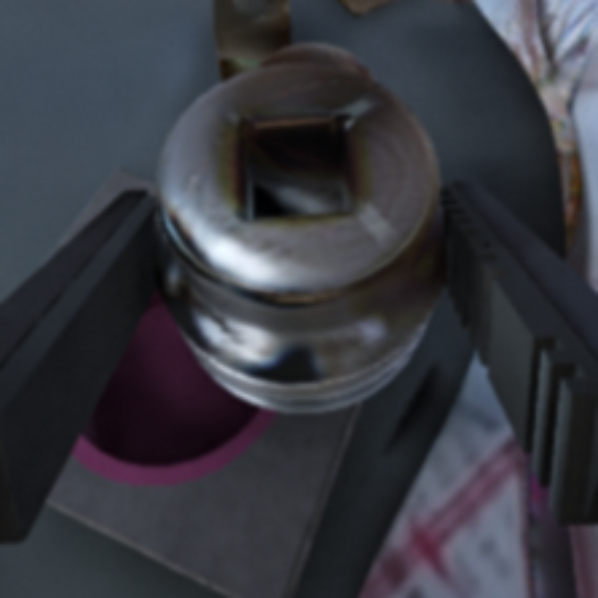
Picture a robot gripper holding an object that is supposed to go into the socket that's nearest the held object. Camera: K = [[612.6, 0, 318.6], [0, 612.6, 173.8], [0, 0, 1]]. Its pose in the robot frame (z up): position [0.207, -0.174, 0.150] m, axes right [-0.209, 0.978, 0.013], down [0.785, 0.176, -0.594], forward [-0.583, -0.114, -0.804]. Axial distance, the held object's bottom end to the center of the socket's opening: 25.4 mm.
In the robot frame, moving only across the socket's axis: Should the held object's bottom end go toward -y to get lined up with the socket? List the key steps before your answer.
Move to the right ≈ -26.6 mm, along [-0.50, 0.87, 0.00]
Move further from the camera ≈ 6.4 mm, along [-0.87, -0.50, 0.00]
y: -26.6 × 0.87 + 6.4 × -0.5 = -26.3 mm
So: yes

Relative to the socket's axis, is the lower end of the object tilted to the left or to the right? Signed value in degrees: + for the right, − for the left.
+2

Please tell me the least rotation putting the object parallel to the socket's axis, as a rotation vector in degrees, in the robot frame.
[0, -4, 0]

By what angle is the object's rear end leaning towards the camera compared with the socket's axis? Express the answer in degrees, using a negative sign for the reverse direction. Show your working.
If it were straight, the object would be seen about 26° from end-on
It's seen about 22° from end-on
Its rear end leans 26 - 22 = 4° nearer to the camera, so its lower end points further from the camera
So: +4

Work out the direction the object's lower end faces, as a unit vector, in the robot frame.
[-0.07, 0.00, -1.00]

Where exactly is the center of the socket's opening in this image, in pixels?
[171, 348]

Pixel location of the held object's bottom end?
[304, 284]

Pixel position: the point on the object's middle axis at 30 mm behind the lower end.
[299, 197]

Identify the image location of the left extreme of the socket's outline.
[58, 381]

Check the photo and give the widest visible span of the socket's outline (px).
232 px

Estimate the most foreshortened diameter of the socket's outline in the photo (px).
201 px

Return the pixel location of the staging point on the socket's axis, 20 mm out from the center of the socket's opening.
[151, 307]

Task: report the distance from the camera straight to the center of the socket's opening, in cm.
13.4 cm

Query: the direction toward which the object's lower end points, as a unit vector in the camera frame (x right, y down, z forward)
[0.00, 0.53, 0.85]

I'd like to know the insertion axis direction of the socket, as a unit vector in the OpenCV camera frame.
[-0.01, 0.59, 0.80]

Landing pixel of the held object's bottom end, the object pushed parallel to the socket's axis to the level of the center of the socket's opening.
[305, 339]

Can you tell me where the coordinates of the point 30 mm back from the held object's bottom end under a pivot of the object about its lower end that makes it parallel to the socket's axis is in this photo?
[302, 183]
